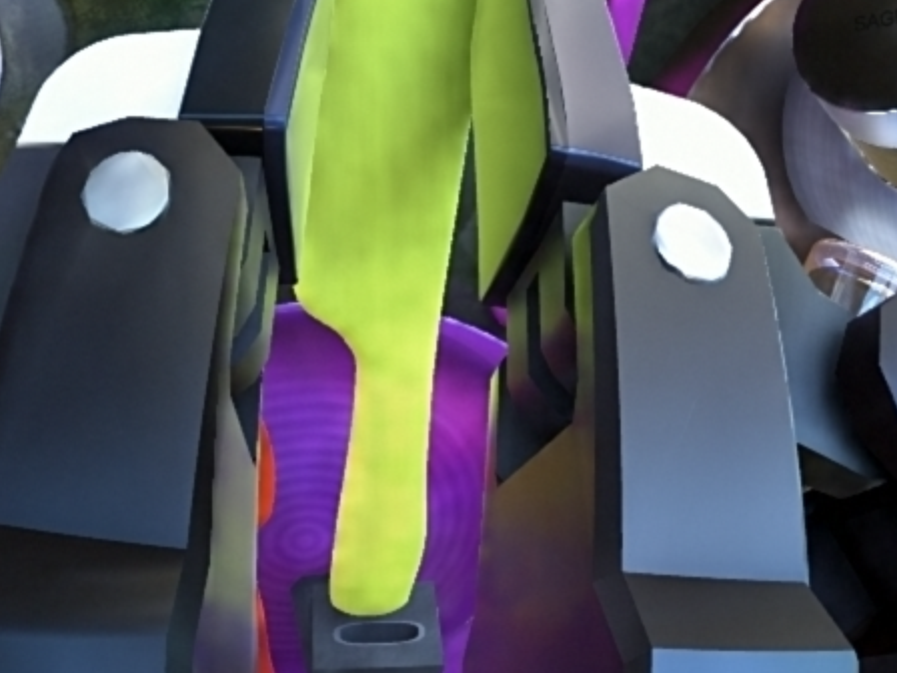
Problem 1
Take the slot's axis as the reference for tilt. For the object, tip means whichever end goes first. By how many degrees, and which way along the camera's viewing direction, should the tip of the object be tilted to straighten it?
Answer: 5.2° toward the camera

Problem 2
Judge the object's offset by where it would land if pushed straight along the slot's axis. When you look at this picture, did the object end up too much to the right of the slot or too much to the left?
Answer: left
